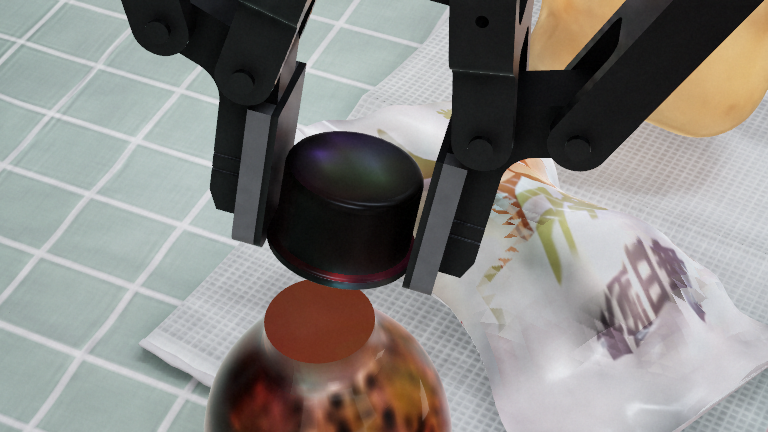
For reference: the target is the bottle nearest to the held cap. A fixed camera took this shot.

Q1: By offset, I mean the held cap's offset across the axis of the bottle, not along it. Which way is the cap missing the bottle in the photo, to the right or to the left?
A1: It's missing it to the right.
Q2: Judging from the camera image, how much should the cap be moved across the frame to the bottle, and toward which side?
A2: 6.1 mm toward the left
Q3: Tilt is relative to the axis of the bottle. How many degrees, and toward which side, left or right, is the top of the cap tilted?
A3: 12 degrees, right
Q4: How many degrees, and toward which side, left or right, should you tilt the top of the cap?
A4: 12 degrees, left
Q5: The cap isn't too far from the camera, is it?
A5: Yes, it is.
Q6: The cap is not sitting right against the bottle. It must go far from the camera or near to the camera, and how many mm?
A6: Near to the camera, by 1.3 mm.
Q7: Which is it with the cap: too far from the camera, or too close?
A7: Too far from the camera, 1.3 mm.
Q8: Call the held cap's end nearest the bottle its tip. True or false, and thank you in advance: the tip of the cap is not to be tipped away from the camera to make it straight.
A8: False
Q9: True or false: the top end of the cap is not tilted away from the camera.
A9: False
